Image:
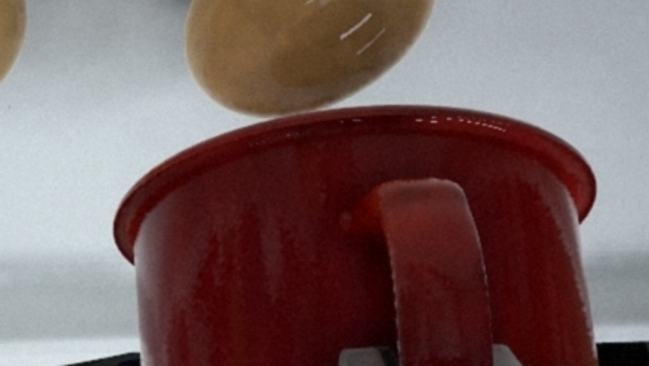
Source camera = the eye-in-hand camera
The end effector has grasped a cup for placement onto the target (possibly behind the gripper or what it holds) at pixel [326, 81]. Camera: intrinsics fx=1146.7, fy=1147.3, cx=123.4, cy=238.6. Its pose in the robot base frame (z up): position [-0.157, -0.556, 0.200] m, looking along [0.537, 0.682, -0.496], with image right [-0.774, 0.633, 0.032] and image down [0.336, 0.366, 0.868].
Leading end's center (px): [343, 210]
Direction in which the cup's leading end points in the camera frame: [-0.02, -0.92, 0.38]
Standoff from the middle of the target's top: 35 mm
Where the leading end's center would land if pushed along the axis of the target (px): [322, 70]
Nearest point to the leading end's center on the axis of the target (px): [347, 220]
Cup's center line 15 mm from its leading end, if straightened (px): [353, 277]

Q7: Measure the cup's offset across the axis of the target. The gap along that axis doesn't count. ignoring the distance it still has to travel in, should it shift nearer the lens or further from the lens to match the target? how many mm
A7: further from the lens, 4 mm

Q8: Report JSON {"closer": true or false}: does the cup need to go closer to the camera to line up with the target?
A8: {"closer": false}

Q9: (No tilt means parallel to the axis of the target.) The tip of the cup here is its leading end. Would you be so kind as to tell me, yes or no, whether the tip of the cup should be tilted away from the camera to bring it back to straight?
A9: Yes

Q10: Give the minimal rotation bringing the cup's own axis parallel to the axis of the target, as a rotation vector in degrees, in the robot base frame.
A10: [5, -5, 0]

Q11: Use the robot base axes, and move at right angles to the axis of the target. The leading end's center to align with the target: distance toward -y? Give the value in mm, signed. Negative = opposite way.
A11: -4

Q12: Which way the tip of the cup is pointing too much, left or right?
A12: It points too much to the right.

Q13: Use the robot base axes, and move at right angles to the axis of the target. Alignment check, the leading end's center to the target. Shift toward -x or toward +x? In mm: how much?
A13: 1 mm +x
